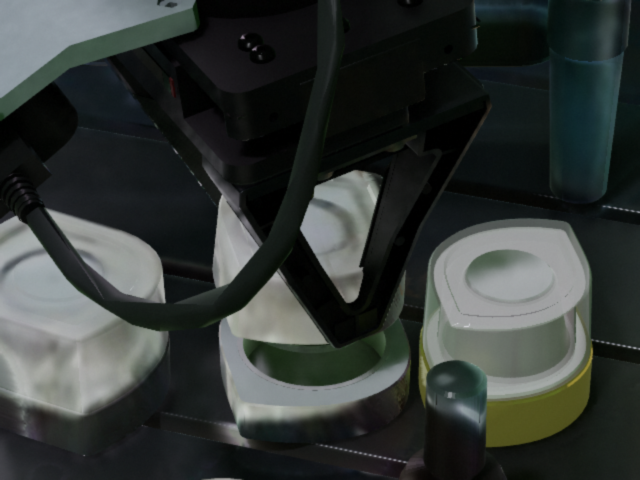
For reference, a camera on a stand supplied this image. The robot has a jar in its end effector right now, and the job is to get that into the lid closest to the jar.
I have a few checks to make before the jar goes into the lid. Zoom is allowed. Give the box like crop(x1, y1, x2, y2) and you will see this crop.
crop(160, 190, 420, 450)
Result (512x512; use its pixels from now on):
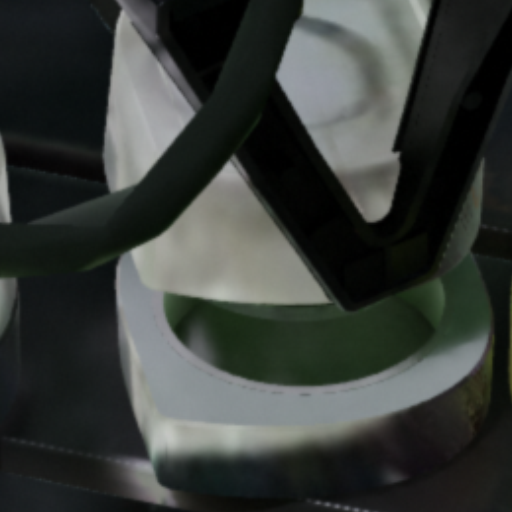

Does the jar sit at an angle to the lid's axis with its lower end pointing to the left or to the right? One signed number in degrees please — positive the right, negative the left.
-4

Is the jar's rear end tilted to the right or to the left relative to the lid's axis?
Right

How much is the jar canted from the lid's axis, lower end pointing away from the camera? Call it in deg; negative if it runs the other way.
-2

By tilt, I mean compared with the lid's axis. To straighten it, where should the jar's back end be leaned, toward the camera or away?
It should be leaned toward the camera.

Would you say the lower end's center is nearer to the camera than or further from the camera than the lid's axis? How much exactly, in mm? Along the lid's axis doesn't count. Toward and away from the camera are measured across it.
Further, 3.8 mm

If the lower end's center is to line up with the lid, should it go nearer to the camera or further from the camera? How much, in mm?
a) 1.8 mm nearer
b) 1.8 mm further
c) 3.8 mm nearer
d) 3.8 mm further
c

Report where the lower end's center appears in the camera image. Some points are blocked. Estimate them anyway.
(286, 243)

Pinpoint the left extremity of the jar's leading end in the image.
(154, 237)

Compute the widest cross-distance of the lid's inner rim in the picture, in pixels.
278 px

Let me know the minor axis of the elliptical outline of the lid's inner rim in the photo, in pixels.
168 px

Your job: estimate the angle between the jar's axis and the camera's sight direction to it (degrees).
55°

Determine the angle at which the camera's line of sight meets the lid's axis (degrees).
52°

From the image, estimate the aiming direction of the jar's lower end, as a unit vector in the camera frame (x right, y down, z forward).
[-0.07, 0.83, 0.55]

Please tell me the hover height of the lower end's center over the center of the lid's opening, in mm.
6.1 mm

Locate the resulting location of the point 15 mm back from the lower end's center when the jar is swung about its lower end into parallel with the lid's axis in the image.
(285, 154)

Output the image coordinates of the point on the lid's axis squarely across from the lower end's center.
(303, 261)

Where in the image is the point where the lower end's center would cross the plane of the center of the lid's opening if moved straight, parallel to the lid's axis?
(286, 279)

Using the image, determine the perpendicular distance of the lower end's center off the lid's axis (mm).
4.5 mm
